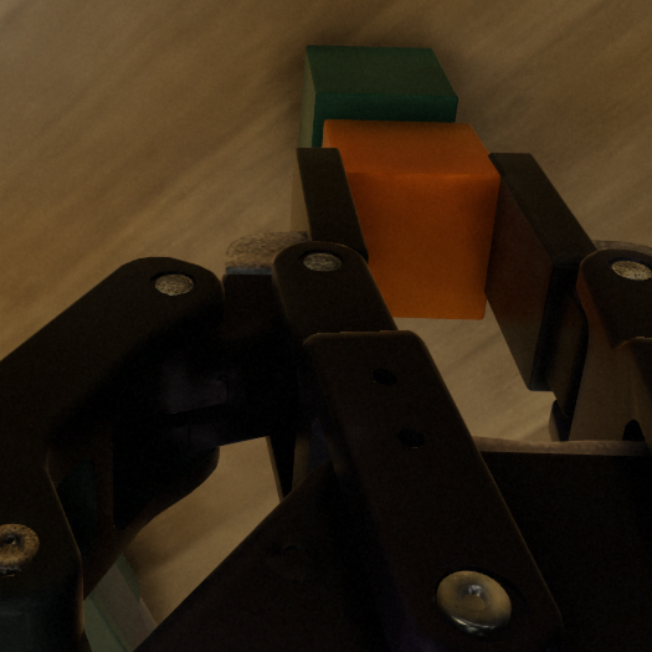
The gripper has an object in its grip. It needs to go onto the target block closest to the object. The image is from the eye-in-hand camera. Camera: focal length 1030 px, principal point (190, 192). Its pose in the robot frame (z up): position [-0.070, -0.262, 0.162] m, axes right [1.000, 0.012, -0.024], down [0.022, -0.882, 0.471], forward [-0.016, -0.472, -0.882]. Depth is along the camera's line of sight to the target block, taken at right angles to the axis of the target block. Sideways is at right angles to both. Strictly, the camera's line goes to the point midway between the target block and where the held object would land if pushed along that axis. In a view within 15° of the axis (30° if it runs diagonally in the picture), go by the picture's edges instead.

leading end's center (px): (390, 187)
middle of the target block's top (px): (380, 159)
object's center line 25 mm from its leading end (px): (413, 247)
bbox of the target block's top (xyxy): [305, 92, 460, 222]
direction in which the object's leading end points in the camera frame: [0.03, -0.40, 0.92]
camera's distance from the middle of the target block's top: 19.2 cm
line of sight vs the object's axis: 25°
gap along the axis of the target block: 1.5 mm
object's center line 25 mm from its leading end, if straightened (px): (412, 258)
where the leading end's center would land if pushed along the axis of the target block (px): (388, 183)
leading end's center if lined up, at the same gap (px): (381, 163)

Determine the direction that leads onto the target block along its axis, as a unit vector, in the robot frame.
[0.00, 0.00, -1.00]

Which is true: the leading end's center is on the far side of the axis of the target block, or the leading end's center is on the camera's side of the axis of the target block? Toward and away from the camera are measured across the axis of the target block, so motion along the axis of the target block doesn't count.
far side

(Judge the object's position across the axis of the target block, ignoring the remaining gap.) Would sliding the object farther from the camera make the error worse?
Yes

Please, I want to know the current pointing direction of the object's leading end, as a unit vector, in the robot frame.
[0.01, -0.08, -1.00]

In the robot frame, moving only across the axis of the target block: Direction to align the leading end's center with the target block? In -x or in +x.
-x

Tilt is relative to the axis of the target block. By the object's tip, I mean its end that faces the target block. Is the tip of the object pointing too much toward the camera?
No

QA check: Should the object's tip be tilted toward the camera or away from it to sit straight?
The tip should be tilted 5° toward the camera.

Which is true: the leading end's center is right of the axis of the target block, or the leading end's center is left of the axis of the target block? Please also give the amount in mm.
right, 0.2 mm

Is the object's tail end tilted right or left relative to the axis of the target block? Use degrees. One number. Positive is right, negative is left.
1

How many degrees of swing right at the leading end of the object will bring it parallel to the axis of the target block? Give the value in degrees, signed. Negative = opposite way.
1
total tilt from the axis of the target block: 5°
